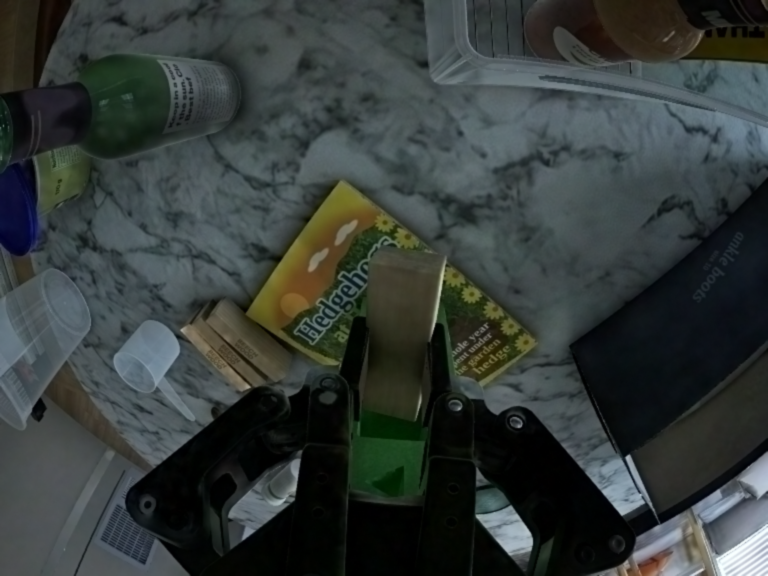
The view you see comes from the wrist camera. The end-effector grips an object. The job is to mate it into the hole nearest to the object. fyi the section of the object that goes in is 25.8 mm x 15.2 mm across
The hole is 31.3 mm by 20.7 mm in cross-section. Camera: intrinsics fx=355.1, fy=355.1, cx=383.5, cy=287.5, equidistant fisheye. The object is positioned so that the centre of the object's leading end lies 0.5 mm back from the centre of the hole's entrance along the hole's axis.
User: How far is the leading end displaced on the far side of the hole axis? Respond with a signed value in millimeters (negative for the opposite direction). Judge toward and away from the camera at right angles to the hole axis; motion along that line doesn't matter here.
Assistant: +9.5
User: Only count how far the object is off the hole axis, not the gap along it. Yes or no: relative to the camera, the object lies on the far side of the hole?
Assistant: Yes
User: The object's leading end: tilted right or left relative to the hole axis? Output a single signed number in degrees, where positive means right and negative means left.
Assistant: +1.1
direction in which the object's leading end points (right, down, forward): [-0.04, 0.87, 0.50]
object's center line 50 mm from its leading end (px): (399, 318)
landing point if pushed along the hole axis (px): (392, 406)
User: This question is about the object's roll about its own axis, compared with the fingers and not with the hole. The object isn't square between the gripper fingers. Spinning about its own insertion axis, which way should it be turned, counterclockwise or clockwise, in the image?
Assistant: counterclockwise
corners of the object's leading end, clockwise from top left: (372, 388), (422, 400), (415, 422), (362, 410)
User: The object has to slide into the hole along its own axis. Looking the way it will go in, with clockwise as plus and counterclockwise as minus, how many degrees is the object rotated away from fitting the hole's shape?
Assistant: +13.9°
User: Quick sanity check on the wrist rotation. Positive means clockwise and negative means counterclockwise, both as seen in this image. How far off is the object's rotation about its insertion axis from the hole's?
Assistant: 13.9°
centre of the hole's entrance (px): (392, 421)
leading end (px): (392, 405)
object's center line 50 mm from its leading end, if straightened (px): (402, 318)
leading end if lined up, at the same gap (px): (393, 420)
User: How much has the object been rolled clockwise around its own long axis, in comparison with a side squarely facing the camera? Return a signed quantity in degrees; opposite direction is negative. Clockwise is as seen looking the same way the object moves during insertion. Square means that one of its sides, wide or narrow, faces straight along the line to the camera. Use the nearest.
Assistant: +11.7
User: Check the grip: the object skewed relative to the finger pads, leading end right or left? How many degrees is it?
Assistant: right, 1.2 degrees
